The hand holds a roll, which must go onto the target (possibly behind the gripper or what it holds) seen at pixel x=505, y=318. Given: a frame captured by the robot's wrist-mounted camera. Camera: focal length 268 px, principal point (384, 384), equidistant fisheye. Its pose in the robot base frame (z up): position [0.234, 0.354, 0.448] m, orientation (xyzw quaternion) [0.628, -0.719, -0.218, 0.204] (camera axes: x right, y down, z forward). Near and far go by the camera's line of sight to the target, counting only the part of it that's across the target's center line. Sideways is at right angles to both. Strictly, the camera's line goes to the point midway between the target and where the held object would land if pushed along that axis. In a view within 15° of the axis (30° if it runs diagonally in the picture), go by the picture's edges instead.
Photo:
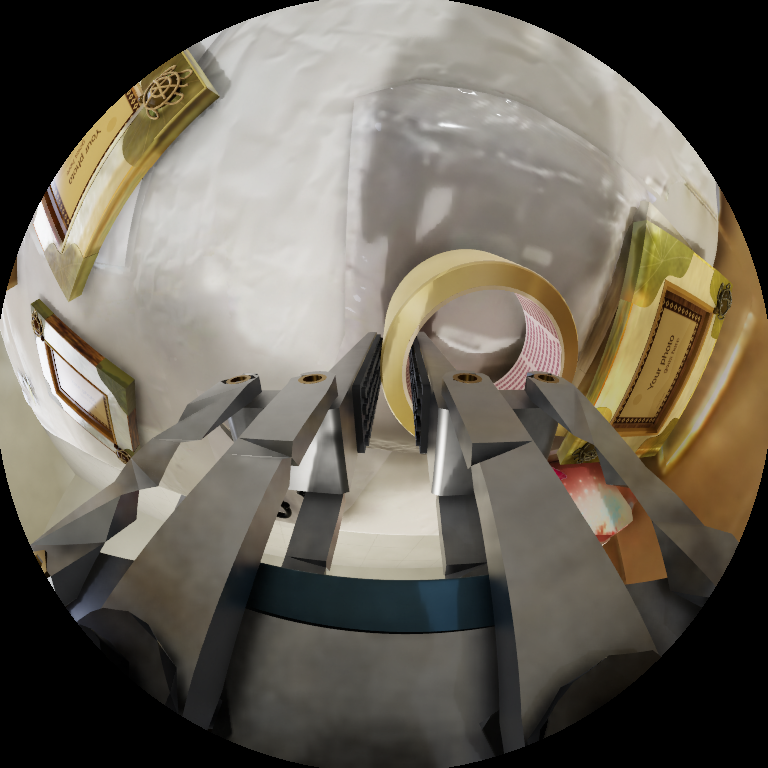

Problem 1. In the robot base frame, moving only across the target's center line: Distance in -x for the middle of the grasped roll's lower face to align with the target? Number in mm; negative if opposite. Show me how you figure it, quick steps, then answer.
Move right ≈ 24.5 mm, along [0.66, -0.75, 0.00]
Move away from the camera ≈ 14.3 mm, along [-0.75, -0.66, 0.00]
x: 24.5 × 0.66 + 14.3 × -0.75 = 5.4 mm
So: -5.4
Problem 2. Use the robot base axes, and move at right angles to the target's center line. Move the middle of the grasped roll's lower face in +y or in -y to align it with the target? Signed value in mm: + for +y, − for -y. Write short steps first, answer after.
Move right ≈ 24.5 mm, along [0.66, -0.75, 0.00]
Move away from the camera ≈ 14.3 mm, along [-0.75, -0.66, 0.00]
y: 24.5 × -0.75 + 14.3 × -0.66 = -27.8 mm
So: -27.8
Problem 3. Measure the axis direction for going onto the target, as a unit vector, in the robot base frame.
[0.00, 0.00, -1.00]
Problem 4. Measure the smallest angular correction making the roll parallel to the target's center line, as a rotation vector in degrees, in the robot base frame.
[3, -3, 0]
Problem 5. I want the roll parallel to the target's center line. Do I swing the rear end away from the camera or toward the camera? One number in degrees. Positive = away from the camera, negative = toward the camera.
+5
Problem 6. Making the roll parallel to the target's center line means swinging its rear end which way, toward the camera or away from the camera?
Away
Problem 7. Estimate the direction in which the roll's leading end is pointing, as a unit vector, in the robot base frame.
[-0.06, -0.05, -1.00]
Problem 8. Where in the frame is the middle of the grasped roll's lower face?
(468, 335)
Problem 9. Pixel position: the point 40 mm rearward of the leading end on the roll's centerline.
(488, 368)
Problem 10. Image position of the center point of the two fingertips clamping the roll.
(396, 354)
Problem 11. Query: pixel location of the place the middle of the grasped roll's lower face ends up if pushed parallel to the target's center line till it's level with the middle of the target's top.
(464, 330)
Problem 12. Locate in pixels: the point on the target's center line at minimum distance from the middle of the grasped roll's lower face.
(511, 324)
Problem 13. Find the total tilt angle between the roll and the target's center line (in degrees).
5°
